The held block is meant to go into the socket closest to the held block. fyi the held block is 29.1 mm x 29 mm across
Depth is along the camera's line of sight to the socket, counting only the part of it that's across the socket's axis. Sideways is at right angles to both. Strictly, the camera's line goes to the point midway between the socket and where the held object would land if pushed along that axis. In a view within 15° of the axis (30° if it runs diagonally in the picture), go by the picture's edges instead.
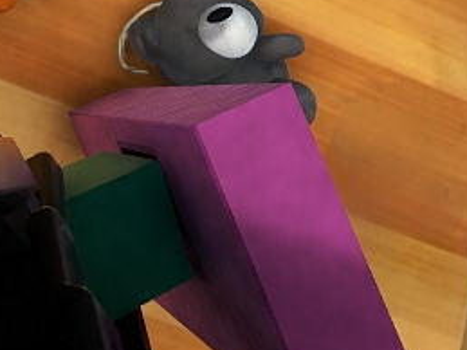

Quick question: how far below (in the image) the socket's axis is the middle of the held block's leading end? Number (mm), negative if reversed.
0
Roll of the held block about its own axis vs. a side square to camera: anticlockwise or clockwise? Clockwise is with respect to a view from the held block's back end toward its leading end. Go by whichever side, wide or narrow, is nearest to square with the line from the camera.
clockwise
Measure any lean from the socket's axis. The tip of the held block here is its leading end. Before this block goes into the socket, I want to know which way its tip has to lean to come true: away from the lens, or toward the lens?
Toward the lens
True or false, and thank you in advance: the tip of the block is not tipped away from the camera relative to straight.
False
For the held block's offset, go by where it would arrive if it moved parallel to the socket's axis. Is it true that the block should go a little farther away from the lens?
Yes
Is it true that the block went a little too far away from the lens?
No
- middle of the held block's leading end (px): (145, 209)
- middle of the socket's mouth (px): (157, 204)
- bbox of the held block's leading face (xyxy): [103, 149, 195, 278]
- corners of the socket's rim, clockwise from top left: (119, 146), (155, 155), (203, 274), (160, 248)
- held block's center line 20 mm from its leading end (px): (78, 240)
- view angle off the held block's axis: 65 degrees
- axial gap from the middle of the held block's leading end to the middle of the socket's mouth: 5 mm
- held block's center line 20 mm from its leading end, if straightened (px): (75, 242)
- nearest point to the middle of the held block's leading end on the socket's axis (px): (142, 212)
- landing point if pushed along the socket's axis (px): (161, 201)
